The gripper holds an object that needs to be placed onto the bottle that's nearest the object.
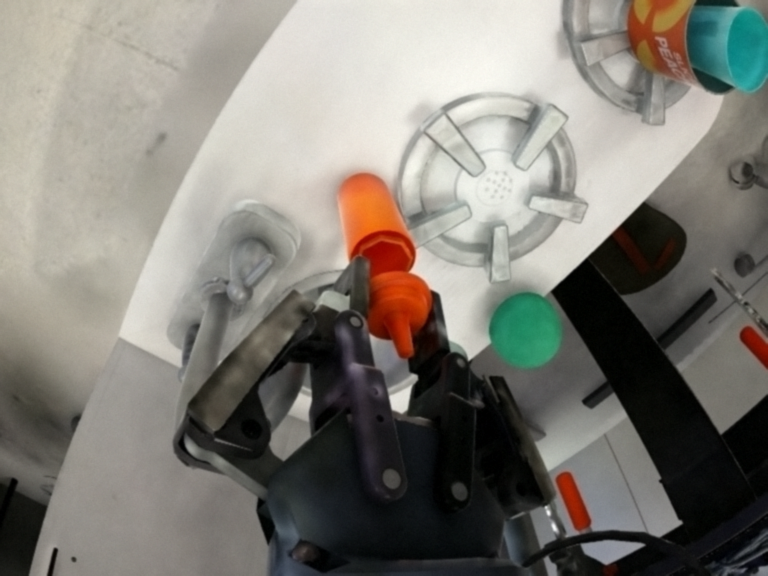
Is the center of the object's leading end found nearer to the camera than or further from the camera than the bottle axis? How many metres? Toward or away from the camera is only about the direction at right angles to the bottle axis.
Further, 0.0005 m
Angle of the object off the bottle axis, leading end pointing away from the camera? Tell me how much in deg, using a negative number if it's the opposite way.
-4
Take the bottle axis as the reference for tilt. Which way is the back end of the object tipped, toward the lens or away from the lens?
Away from the lens
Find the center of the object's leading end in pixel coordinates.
(392, 300)
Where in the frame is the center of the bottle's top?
(384, 263)
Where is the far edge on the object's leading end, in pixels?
(396, 326)
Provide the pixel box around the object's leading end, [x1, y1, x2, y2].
[353, 270, 430, 327]
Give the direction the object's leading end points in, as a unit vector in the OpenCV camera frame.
[-0.11, -0.66, 0.74]
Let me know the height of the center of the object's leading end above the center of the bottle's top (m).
0.0299 m
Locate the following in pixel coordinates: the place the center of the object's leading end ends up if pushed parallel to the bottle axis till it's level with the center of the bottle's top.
(385, 263)
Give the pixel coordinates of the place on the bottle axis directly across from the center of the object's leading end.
(391, 299)
